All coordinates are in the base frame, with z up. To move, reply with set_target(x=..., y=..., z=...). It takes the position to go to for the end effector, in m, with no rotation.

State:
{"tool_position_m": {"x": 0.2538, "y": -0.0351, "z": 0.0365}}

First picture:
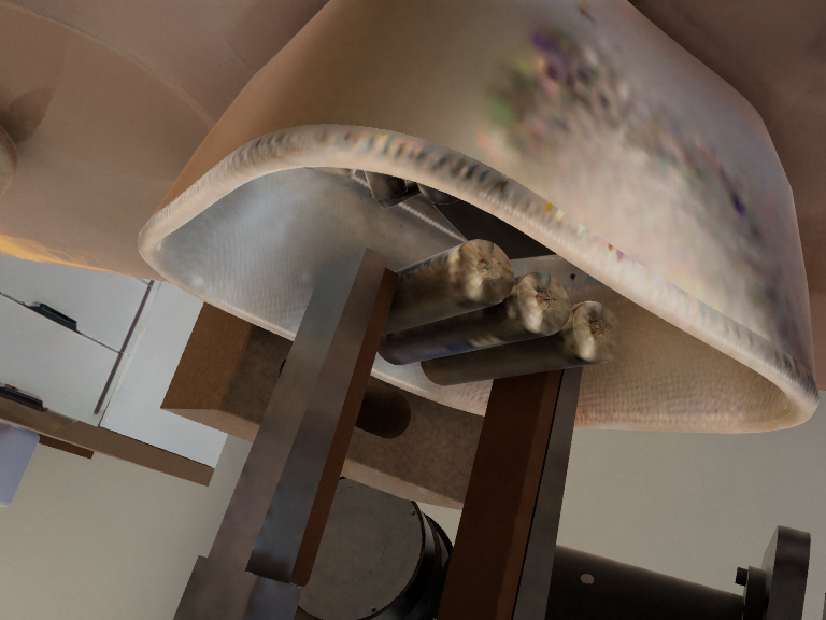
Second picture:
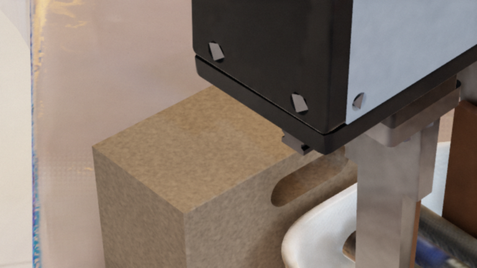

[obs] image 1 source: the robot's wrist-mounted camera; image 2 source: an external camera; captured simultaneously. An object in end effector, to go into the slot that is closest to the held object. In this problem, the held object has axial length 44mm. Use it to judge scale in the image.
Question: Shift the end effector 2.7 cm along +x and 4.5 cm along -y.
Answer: set_target(x=0.2808, y=-0.0801, z=0.0365)
